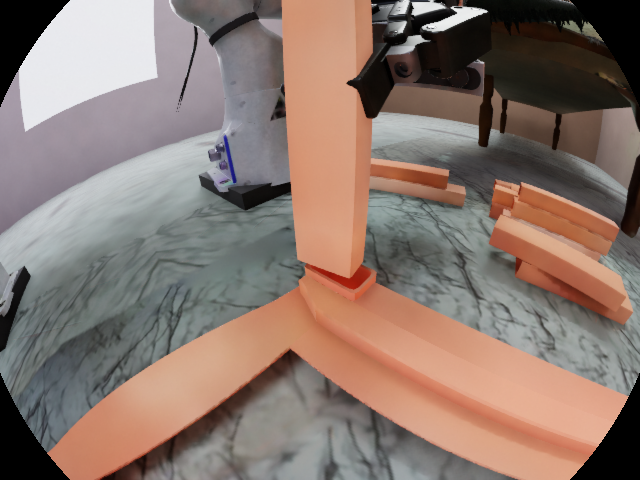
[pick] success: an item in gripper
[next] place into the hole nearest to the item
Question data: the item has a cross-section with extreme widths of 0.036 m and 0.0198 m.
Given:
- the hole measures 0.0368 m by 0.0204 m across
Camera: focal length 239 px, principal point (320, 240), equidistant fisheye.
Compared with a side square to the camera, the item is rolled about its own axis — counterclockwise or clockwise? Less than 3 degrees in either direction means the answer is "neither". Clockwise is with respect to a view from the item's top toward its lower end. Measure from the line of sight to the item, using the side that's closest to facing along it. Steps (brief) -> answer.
Across its lower end, its midline runs from (305, 251) to (357, 268)
Square to the camera, that would run from (300, 259) to (360, 259)
So it's rolled about 29° clockwise
=> clockwise
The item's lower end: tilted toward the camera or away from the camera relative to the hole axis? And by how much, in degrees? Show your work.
Lower end at (330, 259)
50 mm back along its center line: (330, 179)
If it were straight, that would be at (326, 179)
The difference has a component of 0.2 px away from the camera
At about 0.64 px/mm, that's 0.2 / 0.64 = 0.3 mm
Its top leans asin(0.3 / 50) = 0° that way
=> 0 degrees
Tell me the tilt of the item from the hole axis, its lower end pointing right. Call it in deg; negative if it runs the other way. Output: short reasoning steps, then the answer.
Lower end at (330, 259)
50 mm back along its center line: (330, 179)
If it were straight, that would be at (326, 179)
The difference has a component of 3.7 px right
At about 2.01 px/mm, that's 3.7 / 2.01 = 1.8 mm
Its top leans asin(1.8 / 50) = 2° that way, so its lower end points left
=> -2
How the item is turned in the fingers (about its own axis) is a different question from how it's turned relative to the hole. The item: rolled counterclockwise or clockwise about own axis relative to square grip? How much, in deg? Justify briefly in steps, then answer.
Across its lower end, its midline runs from (305, 251) to (357, 268)
Square in the fingers, that would run from (307, 249) to (355, 271)
So it's rolled about 8° counterclockwise
=> 8 degrees counterclockwise
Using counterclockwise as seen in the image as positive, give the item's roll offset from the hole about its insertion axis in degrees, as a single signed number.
11
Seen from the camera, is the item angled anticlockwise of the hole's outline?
Yes
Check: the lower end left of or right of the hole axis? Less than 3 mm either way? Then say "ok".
left
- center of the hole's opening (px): (339, 269)
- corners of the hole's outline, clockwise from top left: (307, 265), (328, 250), (374, 272), (354, 291)
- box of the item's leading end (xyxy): [296, 243, 364, 279]
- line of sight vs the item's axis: 52 degrees
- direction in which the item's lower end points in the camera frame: [0.02, 0.84, 0.54]
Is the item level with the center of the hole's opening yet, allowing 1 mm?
no
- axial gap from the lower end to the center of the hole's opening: 6.9 mm
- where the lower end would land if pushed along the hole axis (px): (330, 268)
